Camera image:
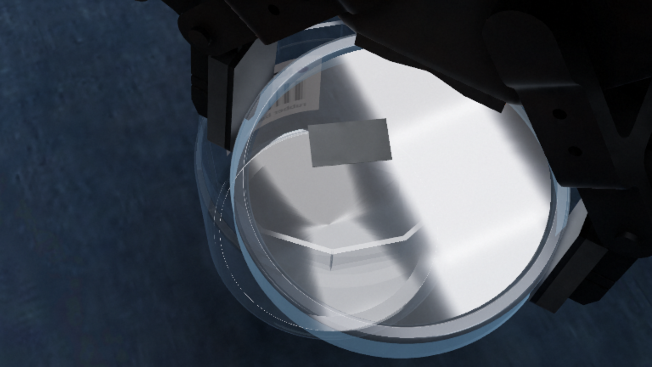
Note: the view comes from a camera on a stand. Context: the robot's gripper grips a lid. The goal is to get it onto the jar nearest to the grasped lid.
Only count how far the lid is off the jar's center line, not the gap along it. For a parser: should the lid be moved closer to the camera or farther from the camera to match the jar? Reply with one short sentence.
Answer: It should be moved farther from the camera.
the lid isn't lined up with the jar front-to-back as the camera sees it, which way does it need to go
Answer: back, away from the camera
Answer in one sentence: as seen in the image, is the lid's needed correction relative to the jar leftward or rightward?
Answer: Its needed correction is leftward.
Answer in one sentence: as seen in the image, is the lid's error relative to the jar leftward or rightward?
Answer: Its error is rightward.
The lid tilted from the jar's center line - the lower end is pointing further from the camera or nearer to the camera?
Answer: Further
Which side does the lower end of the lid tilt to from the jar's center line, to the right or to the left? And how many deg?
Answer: Right, 1 deg
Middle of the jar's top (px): (337, 128)
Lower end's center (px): (395, 196)
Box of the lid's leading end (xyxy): [233, 57, 556, 357]
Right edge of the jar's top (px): (472, 149)
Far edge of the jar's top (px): (356, 21)
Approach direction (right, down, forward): [-0.04, 0.47, 0.88]
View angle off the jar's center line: 32 deg
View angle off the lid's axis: 23 deg
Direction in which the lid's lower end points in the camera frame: [-0.01, 0.39, 0.92]
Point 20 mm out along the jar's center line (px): (341, 88)
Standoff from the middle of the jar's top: 0.0090 m
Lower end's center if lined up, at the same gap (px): (339, 111)
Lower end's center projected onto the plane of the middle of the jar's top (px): (391, 212)
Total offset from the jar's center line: 0.0295 m
